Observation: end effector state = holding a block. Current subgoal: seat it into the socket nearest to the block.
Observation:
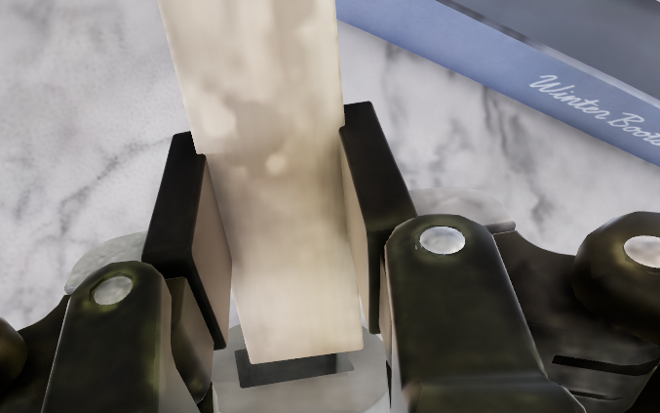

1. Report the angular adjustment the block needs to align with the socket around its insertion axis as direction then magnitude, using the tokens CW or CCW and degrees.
CCW 10
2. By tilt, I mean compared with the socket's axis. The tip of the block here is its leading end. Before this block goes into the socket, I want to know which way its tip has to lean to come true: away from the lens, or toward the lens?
Toward the lens
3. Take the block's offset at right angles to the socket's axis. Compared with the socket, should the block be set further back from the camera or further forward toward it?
Further back
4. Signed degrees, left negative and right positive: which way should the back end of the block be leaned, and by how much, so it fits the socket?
+5°
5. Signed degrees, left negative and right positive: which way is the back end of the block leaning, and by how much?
-5°
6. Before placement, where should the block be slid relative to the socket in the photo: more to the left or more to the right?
It should be slid more to the left.
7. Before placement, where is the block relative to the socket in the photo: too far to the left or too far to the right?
It's too far to the right.
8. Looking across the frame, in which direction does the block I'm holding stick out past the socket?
To the right.
